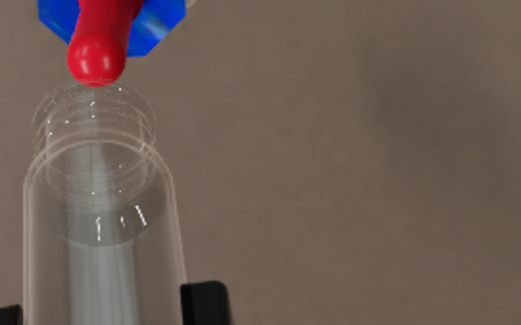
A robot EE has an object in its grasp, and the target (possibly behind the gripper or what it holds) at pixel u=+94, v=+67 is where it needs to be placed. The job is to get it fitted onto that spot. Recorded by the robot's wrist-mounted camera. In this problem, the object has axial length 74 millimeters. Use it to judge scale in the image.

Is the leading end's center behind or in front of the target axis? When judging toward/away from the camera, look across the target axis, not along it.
In front
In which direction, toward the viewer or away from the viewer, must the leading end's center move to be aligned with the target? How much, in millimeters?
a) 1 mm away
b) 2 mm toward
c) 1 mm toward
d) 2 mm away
d
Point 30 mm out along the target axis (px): [78, 132]
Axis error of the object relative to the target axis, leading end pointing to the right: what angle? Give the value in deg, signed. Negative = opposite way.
-10
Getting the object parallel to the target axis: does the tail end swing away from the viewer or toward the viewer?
Toward
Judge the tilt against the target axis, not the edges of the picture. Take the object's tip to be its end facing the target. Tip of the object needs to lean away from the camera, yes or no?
Yes
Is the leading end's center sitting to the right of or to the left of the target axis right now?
Right
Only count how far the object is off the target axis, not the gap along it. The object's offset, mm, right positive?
2 mm
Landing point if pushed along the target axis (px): [107, 60]
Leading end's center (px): [93, 124]
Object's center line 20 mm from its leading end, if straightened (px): [82, 175]
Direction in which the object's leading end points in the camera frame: [0.03, -0.59, 0.80]
